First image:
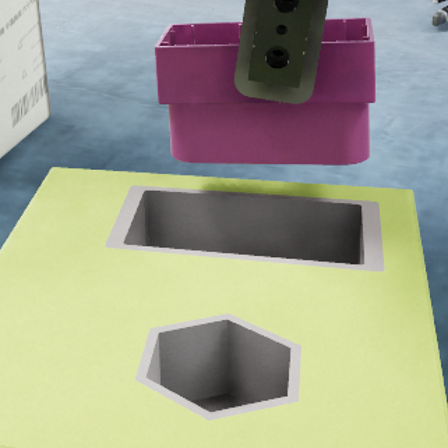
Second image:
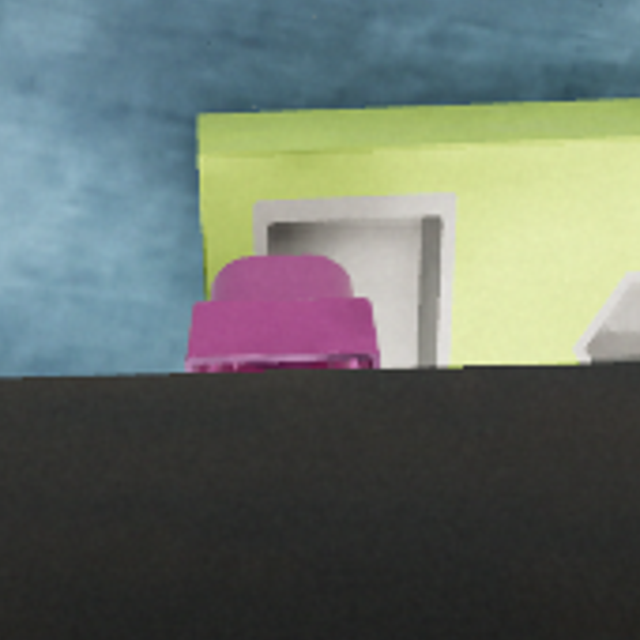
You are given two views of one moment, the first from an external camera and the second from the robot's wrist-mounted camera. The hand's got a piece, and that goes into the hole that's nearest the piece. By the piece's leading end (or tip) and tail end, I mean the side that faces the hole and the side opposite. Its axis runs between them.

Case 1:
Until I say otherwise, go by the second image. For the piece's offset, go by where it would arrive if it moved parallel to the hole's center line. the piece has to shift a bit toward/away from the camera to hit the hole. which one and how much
away, 9.0 mm
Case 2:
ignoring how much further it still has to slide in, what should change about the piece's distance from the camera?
make it farther
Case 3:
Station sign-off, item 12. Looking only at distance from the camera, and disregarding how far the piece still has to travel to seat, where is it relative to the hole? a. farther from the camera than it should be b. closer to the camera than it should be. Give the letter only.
b
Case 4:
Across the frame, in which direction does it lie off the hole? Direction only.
left
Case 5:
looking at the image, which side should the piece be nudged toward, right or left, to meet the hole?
right
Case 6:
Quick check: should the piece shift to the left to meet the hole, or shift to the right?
It should shift to the right.
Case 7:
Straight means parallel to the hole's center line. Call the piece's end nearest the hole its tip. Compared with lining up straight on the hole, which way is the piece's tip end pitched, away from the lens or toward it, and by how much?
Toward the lens, 2°
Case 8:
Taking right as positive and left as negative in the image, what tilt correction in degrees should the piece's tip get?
-4°
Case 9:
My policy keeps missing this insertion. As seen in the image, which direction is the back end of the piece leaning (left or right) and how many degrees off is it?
Left, 4 degrees
